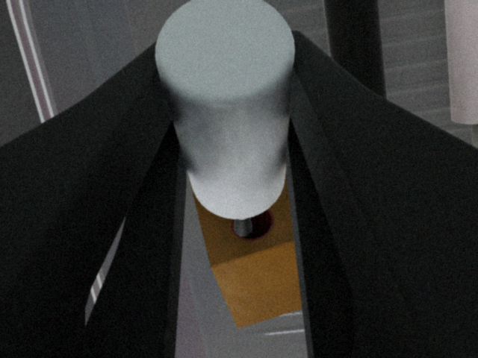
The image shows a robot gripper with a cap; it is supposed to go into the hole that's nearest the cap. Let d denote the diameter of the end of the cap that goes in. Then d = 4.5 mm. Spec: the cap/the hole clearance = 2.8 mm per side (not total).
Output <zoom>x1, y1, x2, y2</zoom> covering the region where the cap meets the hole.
<zoom>160, 138, 380, 358</zoom>
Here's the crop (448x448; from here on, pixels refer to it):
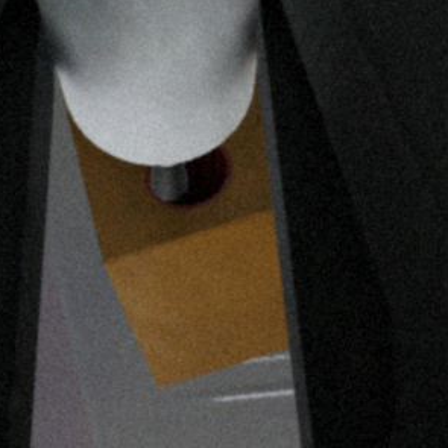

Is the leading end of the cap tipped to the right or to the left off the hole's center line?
Left

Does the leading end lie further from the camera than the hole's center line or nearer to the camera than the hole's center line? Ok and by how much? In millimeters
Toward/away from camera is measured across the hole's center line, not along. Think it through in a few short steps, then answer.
Leading end at (170, 183), hole at (188, 171)
Gap along the axis ≈ 5.6 mm
Pushed straight in, it lands at (177, 208)
Its miss has a component of 32.2 px nearer to the camera
Scale that way ≈ 6.51 px/mm
Offset = 32.2 / 6.51 = 4.9 mm
=> Nearer, 4.9 mm

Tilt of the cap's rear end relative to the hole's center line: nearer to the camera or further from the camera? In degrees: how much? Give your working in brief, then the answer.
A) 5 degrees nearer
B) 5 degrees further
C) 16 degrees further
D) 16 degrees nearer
Leading end at (170, 183)
30 mm back along its center line: (159, 80)
If it were straight, that would be at (118, 20)
The difference has a component of 60.6 px nearer to the camera
At about 7.45 px/mm, that's 60.6 / 7.45 = 8.1 mm
Its rear end leans asin(8.1 / 30) = 16° that way, so its leading end points further from the camera
=> D

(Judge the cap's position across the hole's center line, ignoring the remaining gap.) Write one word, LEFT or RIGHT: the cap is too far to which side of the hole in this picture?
LEFT

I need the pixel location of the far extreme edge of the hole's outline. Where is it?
(178, 141)

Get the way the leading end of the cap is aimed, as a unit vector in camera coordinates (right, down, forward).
[0.04, 0.42, 0.91]
